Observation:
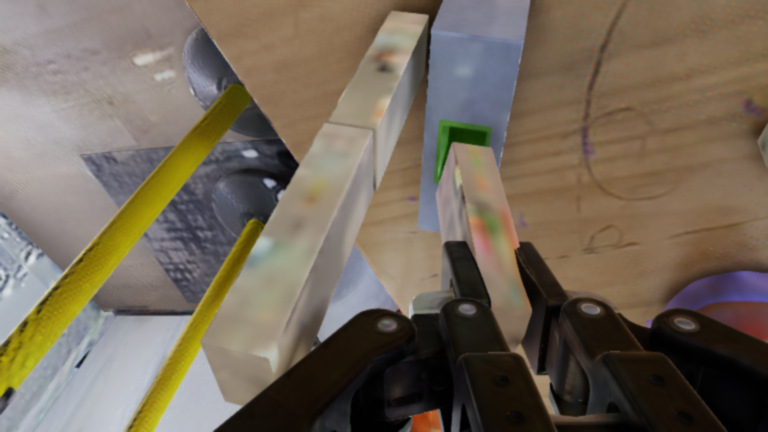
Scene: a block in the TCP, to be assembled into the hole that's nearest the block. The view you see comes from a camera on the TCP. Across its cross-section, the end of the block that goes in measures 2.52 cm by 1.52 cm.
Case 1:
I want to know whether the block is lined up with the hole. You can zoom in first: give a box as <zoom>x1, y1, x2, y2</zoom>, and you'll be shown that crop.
<zoom>310, 60, 560, 310</zoom>
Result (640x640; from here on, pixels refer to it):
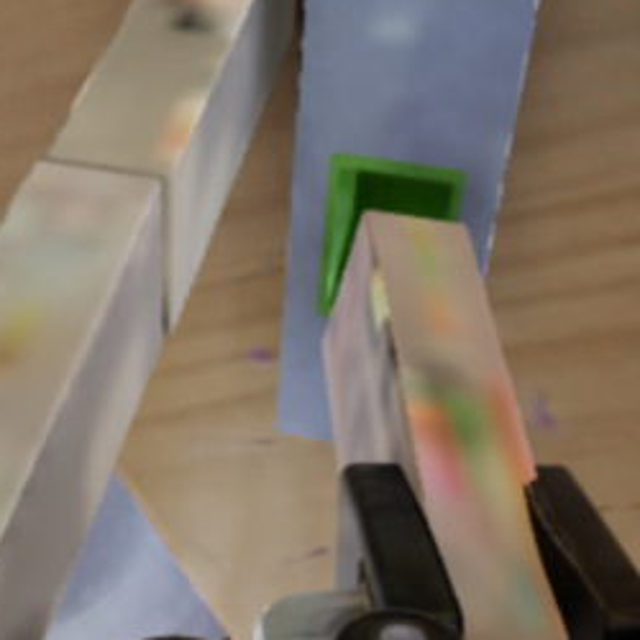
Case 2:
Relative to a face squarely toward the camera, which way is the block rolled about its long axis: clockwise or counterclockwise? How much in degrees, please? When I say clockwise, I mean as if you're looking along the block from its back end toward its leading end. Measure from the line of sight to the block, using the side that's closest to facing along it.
Clockwise, 24°
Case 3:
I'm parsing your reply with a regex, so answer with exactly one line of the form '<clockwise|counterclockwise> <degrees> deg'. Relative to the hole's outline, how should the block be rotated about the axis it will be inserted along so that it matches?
counterclockwise 10 deg
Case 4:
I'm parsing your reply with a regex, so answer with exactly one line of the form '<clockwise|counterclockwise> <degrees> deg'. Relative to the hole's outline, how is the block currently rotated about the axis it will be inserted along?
clockwise 10 deg
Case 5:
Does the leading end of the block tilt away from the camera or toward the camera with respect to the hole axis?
Away
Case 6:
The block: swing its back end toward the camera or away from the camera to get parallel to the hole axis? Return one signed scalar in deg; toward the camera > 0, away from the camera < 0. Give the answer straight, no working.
-5
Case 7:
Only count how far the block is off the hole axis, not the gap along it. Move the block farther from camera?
No
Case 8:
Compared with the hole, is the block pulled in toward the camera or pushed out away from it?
Pushed out
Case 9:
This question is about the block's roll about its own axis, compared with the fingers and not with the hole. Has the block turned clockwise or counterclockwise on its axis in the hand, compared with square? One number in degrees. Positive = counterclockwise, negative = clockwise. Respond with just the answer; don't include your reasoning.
-9
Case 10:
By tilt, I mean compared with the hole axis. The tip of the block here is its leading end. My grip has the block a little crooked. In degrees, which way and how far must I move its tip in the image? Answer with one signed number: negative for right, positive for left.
-14°
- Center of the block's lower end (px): [391, 285]
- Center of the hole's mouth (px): [386, 247]
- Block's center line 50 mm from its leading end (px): [438, 539]
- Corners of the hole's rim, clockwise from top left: [339, 166], [453, 183], [430, 322], [326, 305]
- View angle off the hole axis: 38°
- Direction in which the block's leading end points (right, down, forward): [0.00, -0.66, 0.75]
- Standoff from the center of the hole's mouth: 7.1 mm
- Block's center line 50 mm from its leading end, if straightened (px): [330, 545]
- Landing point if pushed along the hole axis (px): [398, 255]
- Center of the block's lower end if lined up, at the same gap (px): [379, 277]
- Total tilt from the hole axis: 15°
